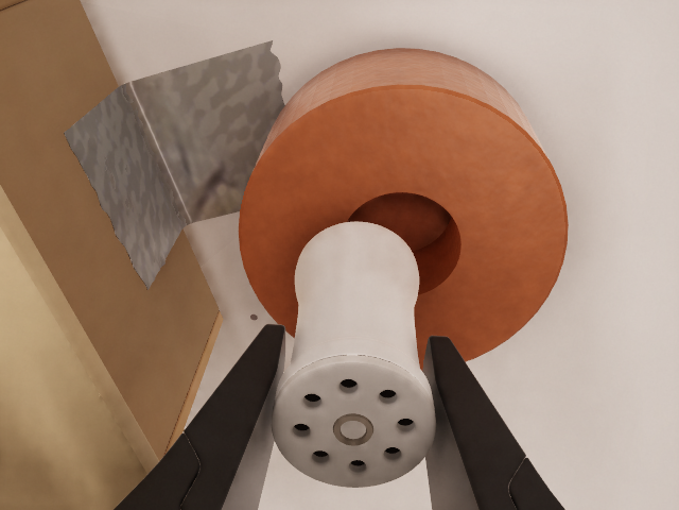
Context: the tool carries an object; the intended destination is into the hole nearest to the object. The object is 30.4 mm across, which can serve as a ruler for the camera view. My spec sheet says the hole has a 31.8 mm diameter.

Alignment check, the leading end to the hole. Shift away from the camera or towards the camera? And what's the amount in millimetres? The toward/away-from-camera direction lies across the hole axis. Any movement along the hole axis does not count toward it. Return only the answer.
0 mm
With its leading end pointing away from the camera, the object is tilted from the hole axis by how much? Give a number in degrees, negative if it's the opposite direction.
2
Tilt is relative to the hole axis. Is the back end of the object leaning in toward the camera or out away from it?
toward
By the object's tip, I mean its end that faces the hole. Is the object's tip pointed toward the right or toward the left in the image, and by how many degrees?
Toward the left, 2°
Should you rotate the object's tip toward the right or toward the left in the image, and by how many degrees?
Toward the right, 2°
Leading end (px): (356, 274)
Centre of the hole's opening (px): (400, 247)
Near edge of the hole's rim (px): (402, 192)
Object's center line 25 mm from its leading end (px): (355, 331)
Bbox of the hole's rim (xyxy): [340, 192, 461, 297]
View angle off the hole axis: 29°
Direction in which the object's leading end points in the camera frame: [0.03, -0.47, 0.88]
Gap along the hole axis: 14 mm
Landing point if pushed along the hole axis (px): (359, 247)
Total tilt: 3°
